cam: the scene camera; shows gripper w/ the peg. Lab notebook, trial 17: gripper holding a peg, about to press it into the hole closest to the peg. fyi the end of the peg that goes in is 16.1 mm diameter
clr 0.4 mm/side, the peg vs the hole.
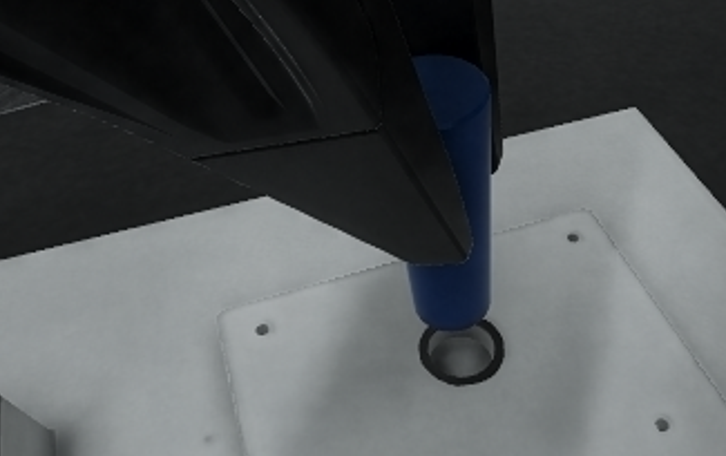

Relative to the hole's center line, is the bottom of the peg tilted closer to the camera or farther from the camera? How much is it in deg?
2 degrees farther

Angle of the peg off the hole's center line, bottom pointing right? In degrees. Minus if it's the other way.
4

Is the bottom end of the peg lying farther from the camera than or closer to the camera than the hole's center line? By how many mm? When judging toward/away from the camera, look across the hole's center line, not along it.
6.1 mm closer

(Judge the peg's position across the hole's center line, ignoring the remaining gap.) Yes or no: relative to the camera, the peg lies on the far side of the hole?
No
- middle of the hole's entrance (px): (461, 347)
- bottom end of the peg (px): (452, 300)
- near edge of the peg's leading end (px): (451, 333)
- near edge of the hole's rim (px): (460, 377)
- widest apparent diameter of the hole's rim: 67 px
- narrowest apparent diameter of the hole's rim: 57 px
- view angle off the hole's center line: 32 degrees
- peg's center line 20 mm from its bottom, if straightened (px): (453, 234)
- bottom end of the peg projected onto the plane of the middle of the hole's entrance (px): (451, 368)
